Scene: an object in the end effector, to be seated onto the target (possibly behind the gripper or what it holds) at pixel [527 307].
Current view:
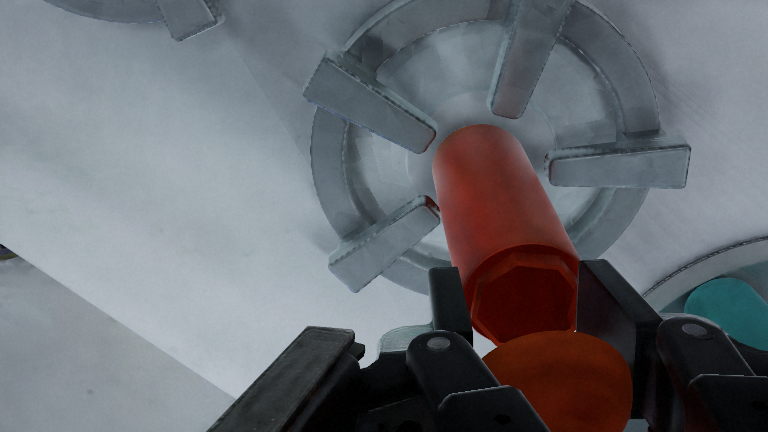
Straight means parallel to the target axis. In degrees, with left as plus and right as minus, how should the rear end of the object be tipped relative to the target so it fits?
+2°

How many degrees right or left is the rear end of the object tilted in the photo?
2° right.

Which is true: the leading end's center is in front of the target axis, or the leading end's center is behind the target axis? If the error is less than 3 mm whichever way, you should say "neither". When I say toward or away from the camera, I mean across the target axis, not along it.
in front

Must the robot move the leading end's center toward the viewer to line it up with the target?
no

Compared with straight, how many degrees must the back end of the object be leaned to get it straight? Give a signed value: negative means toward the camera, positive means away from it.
-4°
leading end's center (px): (545, 391)
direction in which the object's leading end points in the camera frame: [0.00, -0.53, 0.85]
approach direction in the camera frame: [0.05, -0.48, 0.87]
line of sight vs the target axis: 38°
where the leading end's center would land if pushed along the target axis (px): (522, 294)
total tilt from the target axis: 4°
